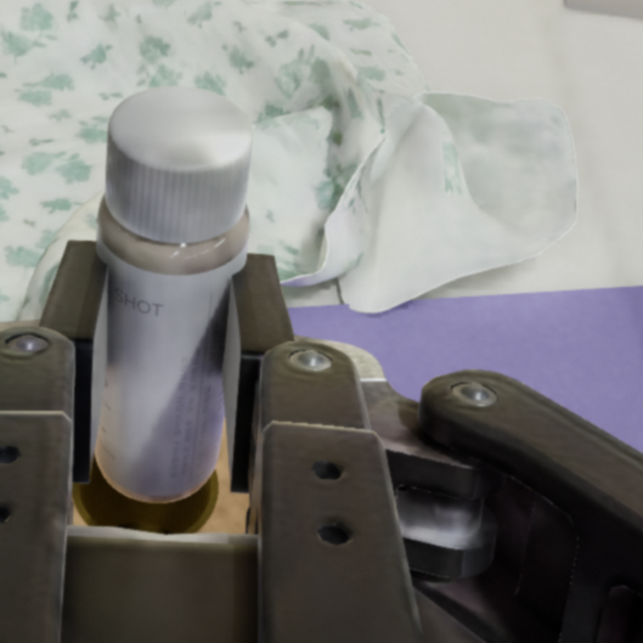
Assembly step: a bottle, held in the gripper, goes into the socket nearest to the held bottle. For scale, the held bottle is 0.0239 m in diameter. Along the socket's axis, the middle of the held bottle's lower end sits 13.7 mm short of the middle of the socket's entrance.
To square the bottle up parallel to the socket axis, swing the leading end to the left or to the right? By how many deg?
Left, 1°
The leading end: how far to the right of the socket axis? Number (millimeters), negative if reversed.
1.7
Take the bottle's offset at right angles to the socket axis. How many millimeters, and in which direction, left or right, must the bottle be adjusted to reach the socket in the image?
1.7 mm, left
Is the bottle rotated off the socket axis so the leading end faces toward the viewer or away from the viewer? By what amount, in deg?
Away, 1°
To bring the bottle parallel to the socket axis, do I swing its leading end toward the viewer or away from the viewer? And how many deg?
Toward, 1°
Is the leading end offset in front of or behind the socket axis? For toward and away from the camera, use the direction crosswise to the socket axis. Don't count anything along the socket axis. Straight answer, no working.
In front
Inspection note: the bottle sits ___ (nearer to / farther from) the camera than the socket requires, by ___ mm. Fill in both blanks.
Nearer to, 3.0 mm
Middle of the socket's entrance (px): [145, 483]
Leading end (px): [156, 453]
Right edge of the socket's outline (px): [211, 488]
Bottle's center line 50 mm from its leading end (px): [170, 264]
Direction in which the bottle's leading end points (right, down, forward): [-0.07, 0.78, 0.63]
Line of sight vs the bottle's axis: 36°
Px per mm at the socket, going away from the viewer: 4.2
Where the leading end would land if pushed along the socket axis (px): [152, 496]
